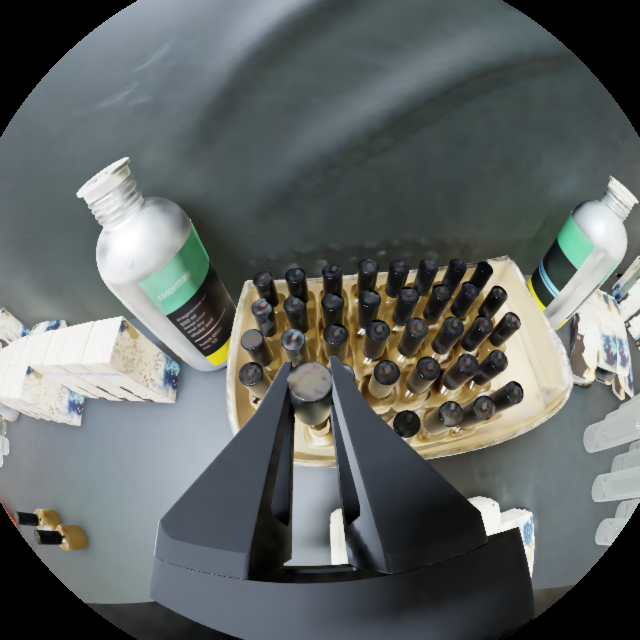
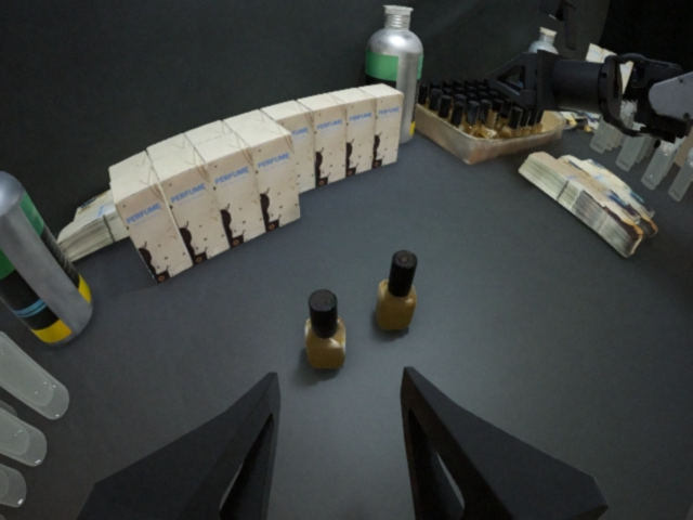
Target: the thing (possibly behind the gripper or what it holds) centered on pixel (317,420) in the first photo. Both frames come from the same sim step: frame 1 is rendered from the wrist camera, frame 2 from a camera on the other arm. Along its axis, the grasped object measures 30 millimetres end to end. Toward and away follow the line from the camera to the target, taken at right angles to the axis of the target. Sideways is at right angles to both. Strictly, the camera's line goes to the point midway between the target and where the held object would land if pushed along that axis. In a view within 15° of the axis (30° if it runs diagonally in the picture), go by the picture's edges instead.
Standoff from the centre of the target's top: 29.4 mm

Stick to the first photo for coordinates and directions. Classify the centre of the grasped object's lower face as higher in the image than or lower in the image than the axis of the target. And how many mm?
Higher, 0.1 mm

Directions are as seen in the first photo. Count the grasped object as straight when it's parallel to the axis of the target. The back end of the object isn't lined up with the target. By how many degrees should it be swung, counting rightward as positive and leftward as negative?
-4°
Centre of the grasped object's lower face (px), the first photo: (312, 408)
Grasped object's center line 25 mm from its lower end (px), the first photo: (310, 385)
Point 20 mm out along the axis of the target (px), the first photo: (314, 413)
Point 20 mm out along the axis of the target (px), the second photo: (496, 97)

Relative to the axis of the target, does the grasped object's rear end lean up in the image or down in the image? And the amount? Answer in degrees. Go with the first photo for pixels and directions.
Up, 6°

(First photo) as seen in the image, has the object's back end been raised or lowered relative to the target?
it's been raised.
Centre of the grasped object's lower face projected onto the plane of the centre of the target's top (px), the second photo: (493, 111)
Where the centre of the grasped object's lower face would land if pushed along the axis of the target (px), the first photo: (317, 420)
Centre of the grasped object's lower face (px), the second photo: (498, 91)
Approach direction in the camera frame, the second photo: [-0.02, 0.67, 0.74]
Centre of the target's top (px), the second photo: (493, 111)

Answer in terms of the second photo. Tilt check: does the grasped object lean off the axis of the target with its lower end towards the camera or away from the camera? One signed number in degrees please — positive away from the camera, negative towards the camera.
-7

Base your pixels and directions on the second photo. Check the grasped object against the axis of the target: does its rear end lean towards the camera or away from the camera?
Away
